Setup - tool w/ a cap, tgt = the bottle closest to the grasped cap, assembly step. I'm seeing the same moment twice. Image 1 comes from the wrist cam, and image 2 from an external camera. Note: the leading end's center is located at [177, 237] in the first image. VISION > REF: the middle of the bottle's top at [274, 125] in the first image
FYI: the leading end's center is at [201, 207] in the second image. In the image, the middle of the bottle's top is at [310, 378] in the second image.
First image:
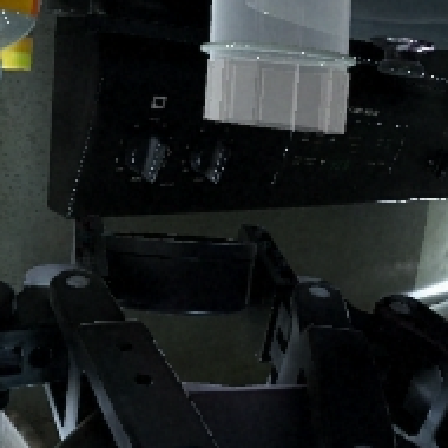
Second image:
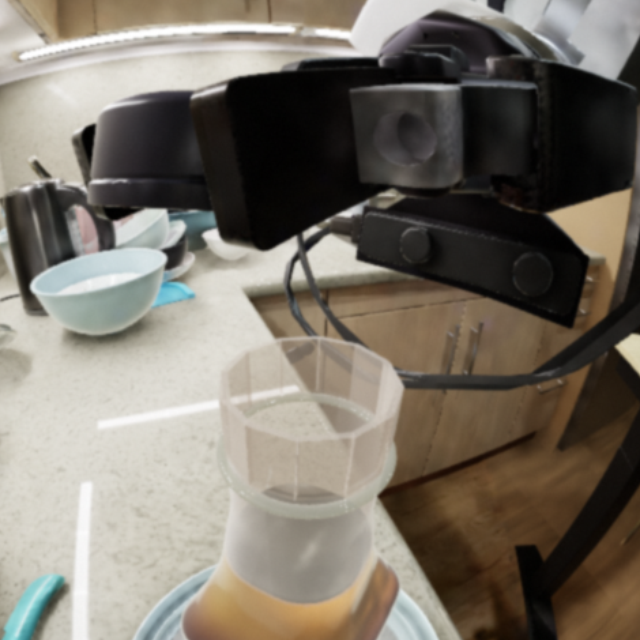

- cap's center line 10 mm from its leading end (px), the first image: [174, 275]
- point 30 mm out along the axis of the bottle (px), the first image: [260, 243]
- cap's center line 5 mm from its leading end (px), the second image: [203, 180]
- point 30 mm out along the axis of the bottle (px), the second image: [312, 219]
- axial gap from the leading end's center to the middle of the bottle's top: 3.13 cm
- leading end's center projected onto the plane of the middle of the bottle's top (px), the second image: [216, 355]
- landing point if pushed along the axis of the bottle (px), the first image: [189, 116]
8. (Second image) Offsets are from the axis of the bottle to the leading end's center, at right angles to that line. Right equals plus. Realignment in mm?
18.8 mm
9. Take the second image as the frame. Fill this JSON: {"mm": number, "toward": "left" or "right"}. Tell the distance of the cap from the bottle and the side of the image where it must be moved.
{"mm": 18.8, "toward": "right"}
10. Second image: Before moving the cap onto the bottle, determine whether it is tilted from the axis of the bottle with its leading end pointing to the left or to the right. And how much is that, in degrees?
9° left
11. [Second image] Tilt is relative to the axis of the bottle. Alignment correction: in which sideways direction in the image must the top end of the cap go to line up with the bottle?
Left
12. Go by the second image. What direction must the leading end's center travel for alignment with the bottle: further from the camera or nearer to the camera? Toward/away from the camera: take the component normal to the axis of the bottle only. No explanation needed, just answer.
nearer
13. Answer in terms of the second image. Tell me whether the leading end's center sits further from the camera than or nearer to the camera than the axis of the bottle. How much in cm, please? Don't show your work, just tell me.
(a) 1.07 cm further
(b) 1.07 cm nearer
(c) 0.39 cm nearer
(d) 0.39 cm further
a
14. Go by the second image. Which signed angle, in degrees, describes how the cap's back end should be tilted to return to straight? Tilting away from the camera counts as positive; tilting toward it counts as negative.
-7°
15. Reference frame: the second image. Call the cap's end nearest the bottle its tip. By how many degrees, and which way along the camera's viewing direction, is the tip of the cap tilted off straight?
7° toward the camera
